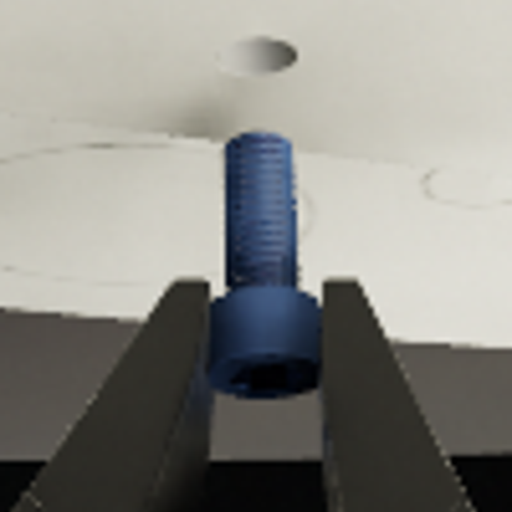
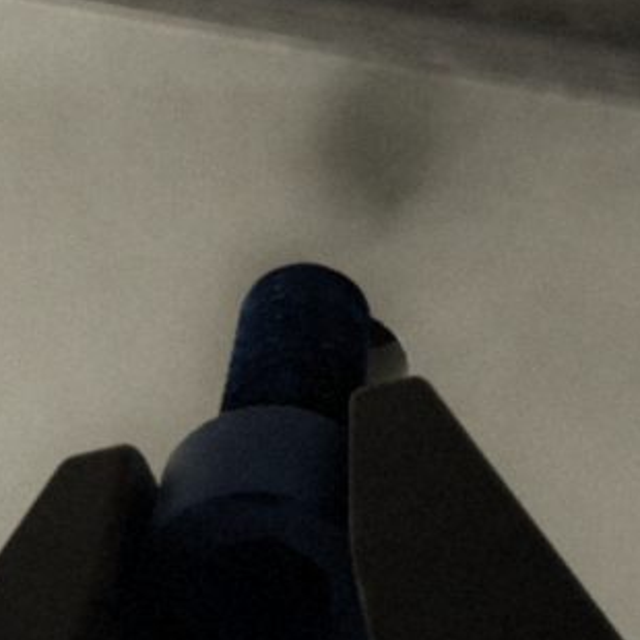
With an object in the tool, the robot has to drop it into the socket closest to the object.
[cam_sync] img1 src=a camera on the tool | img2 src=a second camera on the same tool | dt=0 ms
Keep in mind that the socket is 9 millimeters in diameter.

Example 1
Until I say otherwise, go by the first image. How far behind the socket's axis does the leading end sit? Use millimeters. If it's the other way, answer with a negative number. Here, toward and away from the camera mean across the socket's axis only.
7.6
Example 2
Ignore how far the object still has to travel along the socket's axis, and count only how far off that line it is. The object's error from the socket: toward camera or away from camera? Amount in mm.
Away from camera, 7.6 mm.
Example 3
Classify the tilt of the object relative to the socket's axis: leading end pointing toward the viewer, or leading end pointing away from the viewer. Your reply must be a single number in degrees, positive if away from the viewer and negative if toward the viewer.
7
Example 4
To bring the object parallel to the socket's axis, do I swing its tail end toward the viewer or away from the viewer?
Away
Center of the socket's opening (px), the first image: (256, 58)
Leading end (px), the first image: (258, 150)
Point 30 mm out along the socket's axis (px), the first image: (270, 313)
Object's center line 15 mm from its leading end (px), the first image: (262, 266)
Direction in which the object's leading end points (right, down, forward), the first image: [-0.02, -0.85, 0.53]
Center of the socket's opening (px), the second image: (342, 371)
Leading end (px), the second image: (306, 315)
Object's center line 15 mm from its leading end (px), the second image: (286, 447)
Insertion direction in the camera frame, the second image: [0.23, -0.31, 0.92]
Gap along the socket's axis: 7.9 mm
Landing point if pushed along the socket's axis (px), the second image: (320, 269)
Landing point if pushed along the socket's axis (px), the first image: (255, 88)
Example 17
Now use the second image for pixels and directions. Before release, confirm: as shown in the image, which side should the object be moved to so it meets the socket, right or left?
Right
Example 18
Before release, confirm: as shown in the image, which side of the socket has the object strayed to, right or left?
Left
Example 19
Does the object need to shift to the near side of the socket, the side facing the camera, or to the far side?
far
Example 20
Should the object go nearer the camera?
No
